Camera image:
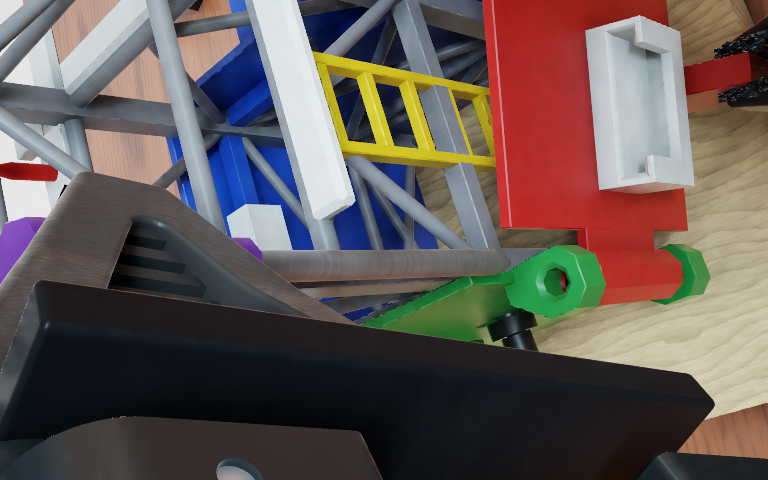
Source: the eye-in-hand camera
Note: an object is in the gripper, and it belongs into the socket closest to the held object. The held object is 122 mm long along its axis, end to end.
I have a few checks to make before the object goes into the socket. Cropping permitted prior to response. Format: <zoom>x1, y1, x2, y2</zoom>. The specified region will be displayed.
<zoom>440, 160, 630, 350</zoom>
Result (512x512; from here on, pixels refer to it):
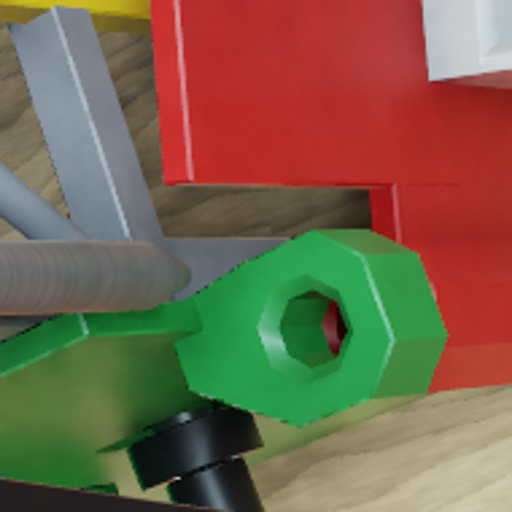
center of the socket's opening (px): [304, 329]
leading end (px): [183, 275]
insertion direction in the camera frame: [0.67, 0.00, 0.74]
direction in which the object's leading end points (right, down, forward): [0.68, 0.01, 0.73]
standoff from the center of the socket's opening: 6.5 mm
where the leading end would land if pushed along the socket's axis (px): [223, 274]

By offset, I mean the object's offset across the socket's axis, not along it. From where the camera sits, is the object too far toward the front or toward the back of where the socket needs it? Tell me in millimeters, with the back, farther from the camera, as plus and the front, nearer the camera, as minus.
+8.2 mm

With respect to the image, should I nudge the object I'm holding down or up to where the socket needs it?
down

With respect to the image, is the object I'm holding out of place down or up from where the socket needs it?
up

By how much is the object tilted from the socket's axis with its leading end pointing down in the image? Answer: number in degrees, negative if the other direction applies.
0

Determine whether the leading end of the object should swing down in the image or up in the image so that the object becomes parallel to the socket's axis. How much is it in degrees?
0°
